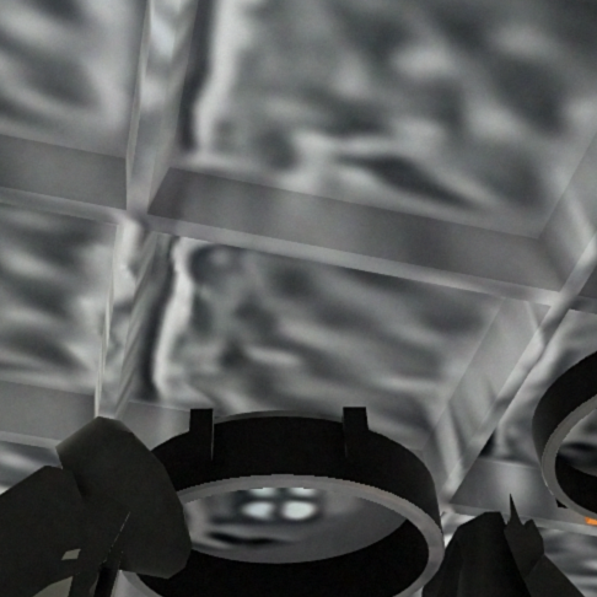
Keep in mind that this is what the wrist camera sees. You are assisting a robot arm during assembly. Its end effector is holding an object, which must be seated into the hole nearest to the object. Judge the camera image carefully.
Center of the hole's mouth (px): [309, 383]
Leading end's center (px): [277, 487]
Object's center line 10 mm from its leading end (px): [278, 549]
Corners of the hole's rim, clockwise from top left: [143, 228], [552, 305], [434, 500], [108, 447]
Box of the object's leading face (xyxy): [133, 404, 422, 551]
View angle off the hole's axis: 48 degrees
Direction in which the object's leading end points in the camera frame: [0.00, -0.71, 0.71]
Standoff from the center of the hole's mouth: 23.9 mm
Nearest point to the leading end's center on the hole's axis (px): [311, 499]
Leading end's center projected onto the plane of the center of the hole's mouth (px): [279, 371]
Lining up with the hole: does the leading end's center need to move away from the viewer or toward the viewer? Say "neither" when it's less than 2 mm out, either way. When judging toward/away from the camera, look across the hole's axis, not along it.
Away
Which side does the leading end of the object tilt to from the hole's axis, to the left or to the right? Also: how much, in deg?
Left, 2 degrees
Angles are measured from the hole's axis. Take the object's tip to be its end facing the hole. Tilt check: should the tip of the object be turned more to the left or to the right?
right
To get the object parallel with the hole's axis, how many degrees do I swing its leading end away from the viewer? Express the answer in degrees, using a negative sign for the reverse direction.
6
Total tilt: 6 degrees
